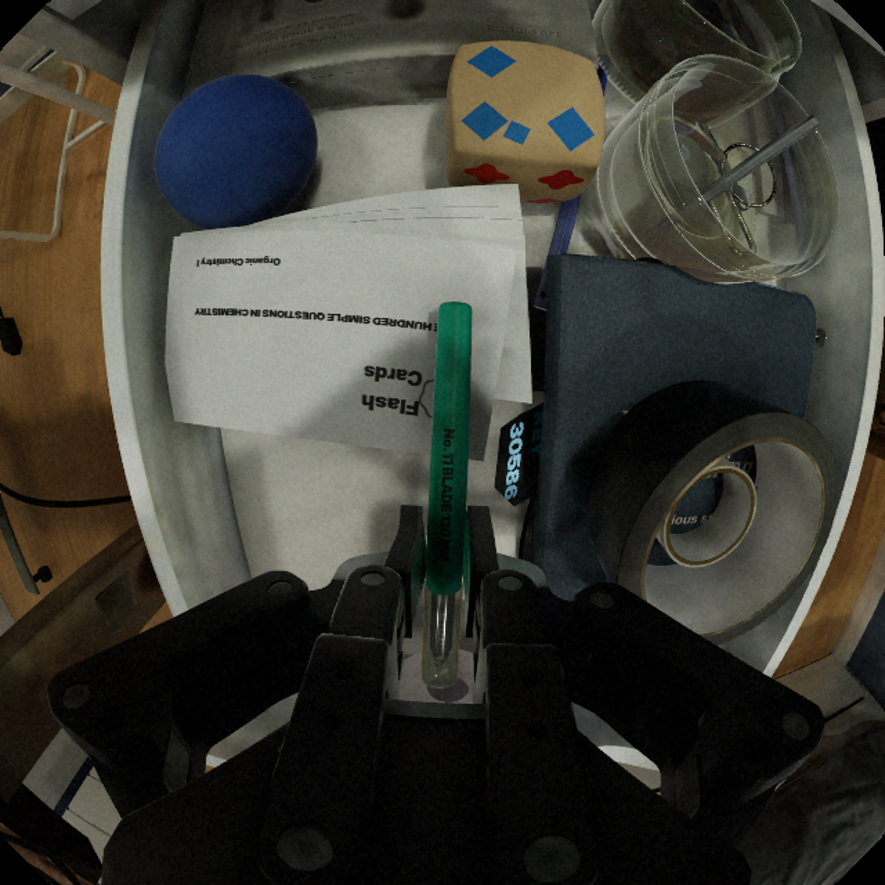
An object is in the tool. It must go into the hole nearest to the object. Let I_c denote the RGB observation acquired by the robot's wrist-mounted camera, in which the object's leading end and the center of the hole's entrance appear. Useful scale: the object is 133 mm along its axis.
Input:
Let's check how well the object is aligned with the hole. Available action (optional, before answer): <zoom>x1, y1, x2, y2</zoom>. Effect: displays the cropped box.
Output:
<zoom>340, 570, 510, 740</zoom>
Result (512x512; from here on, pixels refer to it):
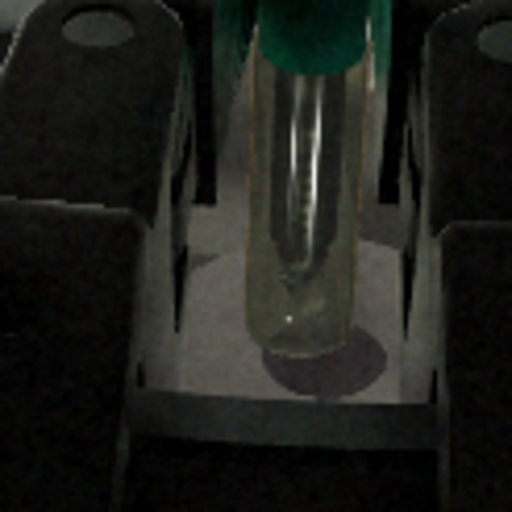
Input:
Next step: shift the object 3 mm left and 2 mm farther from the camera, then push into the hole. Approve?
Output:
No. That move goes the wrong way. Tilt the object's tail end 8° closer to the camera, pivoting on its leading end. Move the object 3 mm right and 2 mm farther from the camera. Then slide it straight in.
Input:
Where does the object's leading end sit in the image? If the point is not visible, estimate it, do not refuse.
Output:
(297, 347)
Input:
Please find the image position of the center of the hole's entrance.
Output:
(324, 357)
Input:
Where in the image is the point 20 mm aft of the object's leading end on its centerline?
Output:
(303, 227)
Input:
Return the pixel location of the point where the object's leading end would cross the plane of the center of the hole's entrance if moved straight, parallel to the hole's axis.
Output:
(296, 365)
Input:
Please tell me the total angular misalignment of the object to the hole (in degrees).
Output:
8
